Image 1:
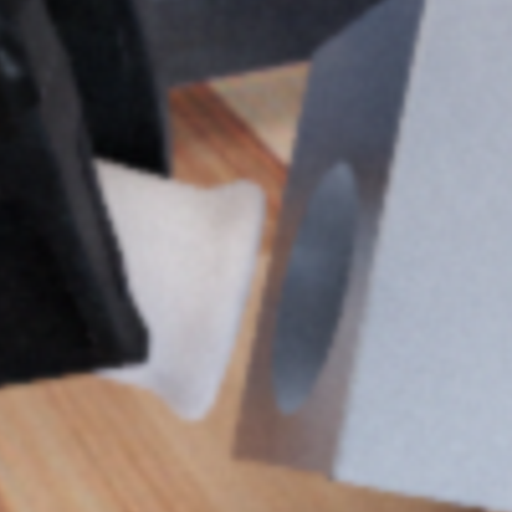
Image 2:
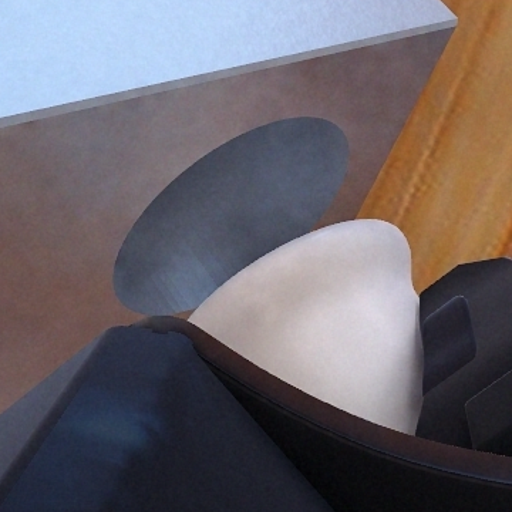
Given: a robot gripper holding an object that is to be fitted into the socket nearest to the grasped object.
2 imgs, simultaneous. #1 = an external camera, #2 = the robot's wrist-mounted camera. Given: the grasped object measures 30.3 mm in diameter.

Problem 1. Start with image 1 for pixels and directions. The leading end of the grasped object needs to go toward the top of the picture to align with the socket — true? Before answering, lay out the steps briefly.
Leading end at (231, 304), socket at (312, 287)
Gap along the axis ≈ 8.1 mm
Pushed straight in, it lands at (294, 318)
Its miss has a component of 33.7 px toward the bottom of the picture
Scale that way ≈ 8.15 px/mm
Offset = 33.7 / 8.15 = 4.1 mm
Answer: Yes
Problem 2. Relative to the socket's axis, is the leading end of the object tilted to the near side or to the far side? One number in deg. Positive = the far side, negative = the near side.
-5
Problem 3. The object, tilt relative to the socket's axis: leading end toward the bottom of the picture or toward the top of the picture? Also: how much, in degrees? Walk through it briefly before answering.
Leading end at (231, 304)
10 mm back along its center line: (154, 283)
If it were straight, that would be at (153, 287)
The difference has a component of 3.7 px toward the top of the picture
At about 8.22 px/mm, that's 3.7 / 8.22 = 0.5 mm
Its tail end leans asin(0.5 / 10) = 3° that way, so its leading end points toward the bottom of the picture
Answer: 3 degrees down
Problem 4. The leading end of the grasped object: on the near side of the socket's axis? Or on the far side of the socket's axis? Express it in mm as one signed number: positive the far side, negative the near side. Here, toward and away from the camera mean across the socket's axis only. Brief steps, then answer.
Image 1: leading end at (231, 304), socket at (312, 287)
Image 2: leading end at (285, 297), socket at (235, 222)
Let g be the gap along the axis, d the offset away from image 1's camera, and s the offset downward in image 1
s ≈ 4.1 mm
In image 1 it looks 9.2 mm out along the axis: 0.97 g + 0.25 d = 9.2
In image 2 it looks -0.8 mm across the axis (right is positive): -0.69 d + 0.72 s = -0.8
Solving: g = 8.1 mm, d = 5.4 mm
Answer: 5.4
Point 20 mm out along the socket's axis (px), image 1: (153, 251)
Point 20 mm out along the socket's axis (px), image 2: (339, 358)
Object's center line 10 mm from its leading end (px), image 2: (329, 370)
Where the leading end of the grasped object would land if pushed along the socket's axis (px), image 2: (246, 246)
